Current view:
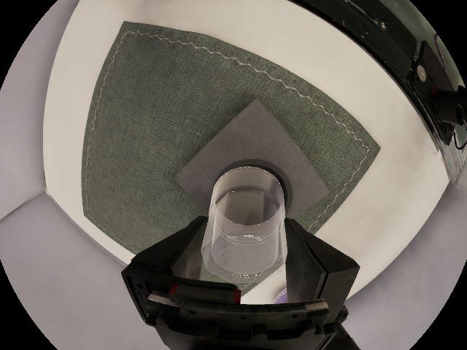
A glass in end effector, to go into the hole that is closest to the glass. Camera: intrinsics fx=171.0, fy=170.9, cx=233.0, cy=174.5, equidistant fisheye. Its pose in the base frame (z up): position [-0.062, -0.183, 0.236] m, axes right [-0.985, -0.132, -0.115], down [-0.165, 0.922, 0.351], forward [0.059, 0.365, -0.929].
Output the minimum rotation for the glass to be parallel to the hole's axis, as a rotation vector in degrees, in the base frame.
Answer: [4, 1, 0]

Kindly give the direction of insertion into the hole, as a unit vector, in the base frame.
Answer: [0.00, 0.00, -1.00]

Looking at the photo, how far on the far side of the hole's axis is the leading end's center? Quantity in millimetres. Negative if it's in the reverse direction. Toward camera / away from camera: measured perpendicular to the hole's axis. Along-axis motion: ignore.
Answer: -0.2

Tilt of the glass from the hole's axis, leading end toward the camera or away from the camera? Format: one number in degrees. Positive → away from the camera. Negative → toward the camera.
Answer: -4

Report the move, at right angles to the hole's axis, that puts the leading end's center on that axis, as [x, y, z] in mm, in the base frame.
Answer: [-4.9, -0.5, 0.0]

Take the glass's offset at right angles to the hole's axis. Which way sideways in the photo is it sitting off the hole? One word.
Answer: left

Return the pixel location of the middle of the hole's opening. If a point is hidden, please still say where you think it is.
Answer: (252, 198)

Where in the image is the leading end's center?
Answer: (247, 199)

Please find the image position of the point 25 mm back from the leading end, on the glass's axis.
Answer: (247, 212)

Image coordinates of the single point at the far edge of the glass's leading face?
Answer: (246, 226)

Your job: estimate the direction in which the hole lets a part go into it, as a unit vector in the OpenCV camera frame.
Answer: [0.11, -0.35, 0.93]

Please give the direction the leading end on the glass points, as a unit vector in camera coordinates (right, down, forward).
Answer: [0.10, -0.41, 0.91]

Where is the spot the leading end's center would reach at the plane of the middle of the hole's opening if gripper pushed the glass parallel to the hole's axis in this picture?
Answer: (248, 198)
